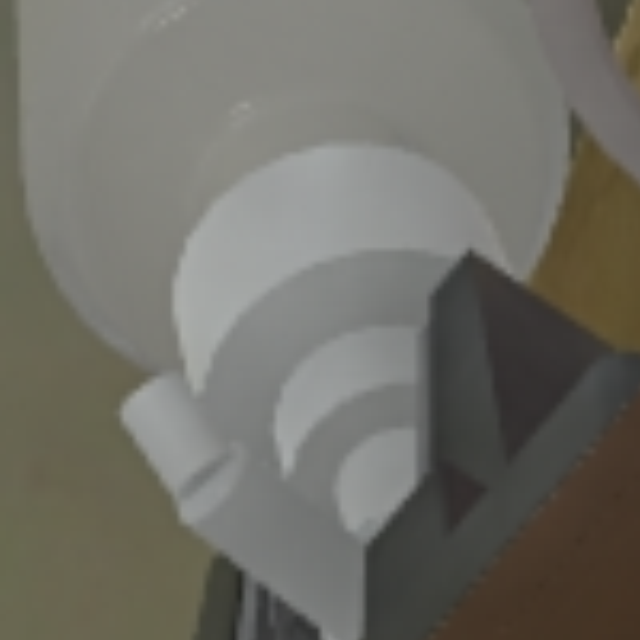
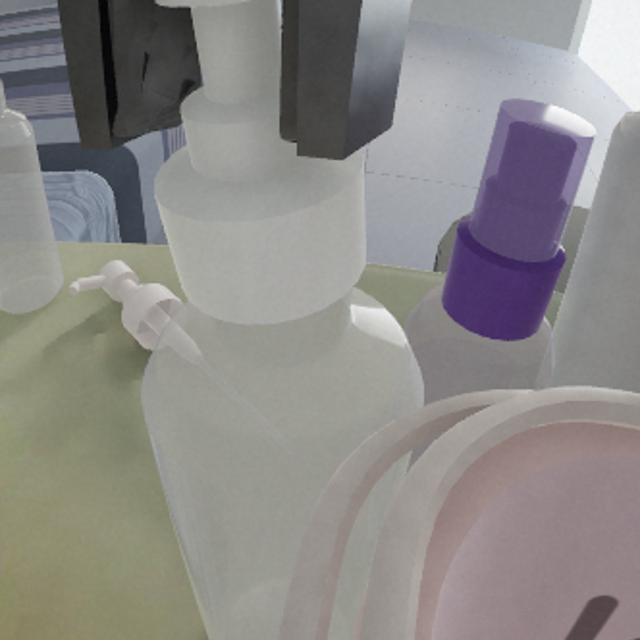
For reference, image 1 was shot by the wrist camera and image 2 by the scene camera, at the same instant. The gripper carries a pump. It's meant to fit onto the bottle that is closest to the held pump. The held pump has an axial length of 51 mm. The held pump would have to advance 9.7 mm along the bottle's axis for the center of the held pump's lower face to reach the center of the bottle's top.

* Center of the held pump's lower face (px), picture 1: (337, 284)
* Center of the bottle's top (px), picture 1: (318, 215)
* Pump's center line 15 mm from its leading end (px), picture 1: (368, 391)
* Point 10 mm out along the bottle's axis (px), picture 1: (333, 265)
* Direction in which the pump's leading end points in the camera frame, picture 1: [-0.20, -0.43, 0.88]
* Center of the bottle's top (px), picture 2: (283, 315)
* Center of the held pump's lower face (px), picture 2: (272, 262)
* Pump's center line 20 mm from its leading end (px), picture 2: (256, 127)
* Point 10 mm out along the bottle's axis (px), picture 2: (285, 257)
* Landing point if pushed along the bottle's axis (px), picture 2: (272, 318)
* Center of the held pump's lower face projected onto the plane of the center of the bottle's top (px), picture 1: (323, 236)
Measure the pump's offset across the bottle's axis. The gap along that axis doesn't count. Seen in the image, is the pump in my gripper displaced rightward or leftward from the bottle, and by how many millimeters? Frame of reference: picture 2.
Leftward, 1.7 mm
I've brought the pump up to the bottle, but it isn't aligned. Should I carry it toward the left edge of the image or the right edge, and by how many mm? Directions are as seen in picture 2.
The right edge, 1.7 mm
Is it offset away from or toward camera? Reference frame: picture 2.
Toward
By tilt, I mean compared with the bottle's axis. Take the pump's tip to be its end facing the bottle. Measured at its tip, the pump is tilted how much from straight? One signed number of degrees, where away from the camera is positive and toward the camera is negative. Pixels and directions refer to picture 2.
+3°
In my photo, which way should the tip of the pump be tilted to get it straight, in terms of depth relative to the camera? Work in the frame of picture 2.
Toward the camera
